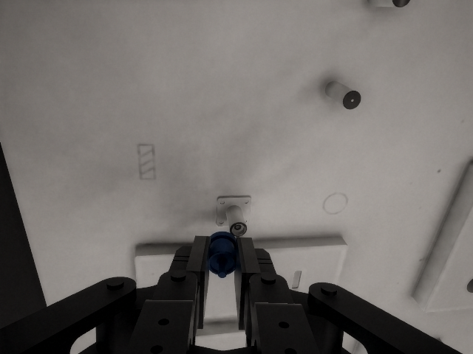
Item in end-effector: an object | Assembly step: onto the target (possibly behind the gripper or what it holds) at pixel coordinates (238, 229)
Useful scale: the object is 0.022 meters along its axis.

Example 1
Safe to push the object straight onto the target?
Not yet. Swing the object's rear end 7 degrees to the right and 5 degrees away from the viewer, pivoting on its leading end. Move the object 9.0 mm to the right and 4.2 mm toward the viewer. Then guide it straight on.
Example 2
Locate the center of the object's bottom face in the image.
(222, 243)
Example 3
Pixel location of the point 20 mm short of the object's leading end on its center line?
(221, 271)
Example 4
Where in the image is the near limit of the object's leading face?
(219, 230)
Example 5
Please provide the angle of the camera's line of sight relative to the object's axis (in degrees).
36 degrees
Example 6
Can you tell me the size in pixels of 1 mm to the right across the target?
2.1
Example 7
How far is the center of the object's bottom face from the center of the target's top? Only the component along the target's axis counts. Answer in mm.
1.9 mm
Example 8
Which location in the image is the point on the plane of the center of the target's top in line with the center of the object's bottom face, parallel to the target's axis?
(221, 240)
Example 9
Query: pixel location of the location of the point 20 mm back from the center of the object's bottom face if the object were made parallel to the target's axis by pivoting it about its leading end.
(227, 273)
